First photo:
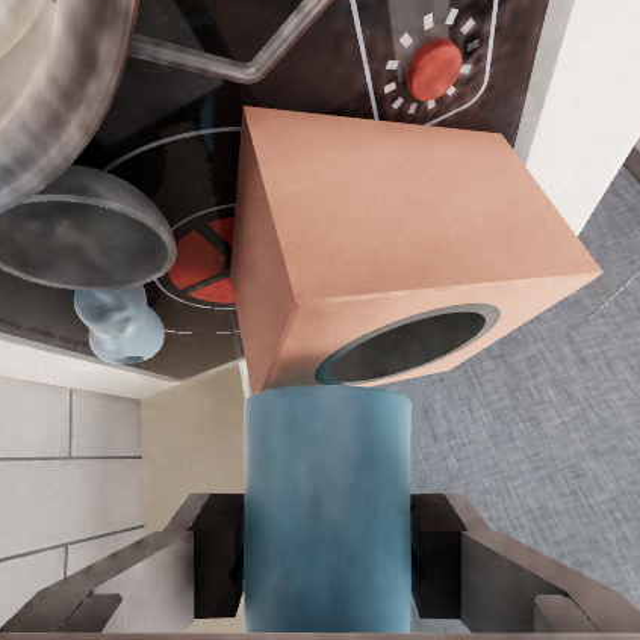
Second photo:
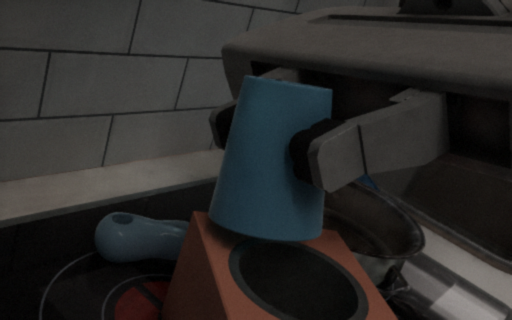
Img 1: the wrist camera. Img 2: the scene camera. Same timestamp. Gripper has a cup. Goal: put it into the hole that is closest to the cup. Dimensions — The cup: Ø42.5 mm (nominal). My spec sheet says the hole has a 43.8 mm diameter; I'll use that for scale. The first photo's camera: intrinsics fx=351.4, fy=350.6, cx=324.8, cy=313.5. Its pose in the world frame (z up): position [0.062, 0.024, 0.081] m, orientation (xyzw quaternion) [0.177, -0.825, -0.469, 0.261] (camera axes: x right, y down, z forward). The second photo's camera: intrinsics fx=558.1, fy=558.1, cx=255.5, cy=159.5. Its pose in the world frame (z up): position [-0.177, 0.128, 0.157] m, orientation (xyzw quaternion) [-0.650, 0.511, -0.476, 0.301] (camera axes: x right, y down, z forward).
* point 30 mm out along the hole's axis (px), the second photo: (330, 206)
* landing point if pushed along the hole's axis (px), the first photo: (319, 377)
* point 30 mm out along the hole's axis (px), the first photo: (451, 467)
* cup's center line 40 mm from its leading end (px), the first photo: (327, 595)

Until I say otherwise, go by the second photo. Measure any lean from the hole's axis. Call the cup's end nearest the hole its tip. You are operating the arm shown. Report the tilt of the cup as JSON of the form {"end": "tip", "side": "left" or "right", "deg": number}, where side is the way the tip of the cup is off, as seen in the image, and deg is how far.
{"end": "tip", "side": "right", "deg": 11}

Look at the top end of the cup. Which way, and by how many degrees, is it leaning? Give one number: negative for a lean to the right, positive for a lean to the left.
+11°

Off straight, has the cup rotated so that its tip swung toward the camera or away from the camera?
Toward the camera

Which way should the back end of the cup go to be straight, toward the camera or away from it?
Toward the camera, by 11°.
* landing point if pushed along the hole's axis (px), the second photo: (258, 239)

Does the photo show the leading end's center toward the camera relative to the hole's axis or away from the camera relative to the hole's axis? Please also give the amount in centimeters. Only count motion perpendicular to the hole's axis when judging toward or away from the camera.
away, 1.5 cm

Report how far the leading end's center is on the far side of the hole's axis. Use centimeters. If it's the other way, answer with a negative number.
1.5
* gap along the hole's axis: 0.8 cm
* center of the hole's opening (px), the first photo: (405, 352)
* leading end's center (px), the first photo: (327, 404)

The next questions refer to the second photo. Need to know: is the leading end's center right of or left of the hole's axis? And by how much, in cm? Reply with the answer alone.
left, 1.9 cm

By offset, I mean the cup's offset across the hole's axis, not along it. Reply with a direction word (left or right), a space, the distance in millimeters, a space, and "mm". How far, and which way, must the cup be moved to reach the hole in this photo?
right 19 mm
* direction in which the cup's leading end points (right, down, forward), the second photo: [-0.16, 0.97, 0.17]
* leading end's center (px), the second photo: (264, 222)
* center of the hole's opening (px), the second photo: (298, 279)
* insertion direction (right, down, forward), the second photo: [-0.31, 0.88, 0.37]
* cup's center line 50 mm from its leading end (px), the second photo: (287, 88)
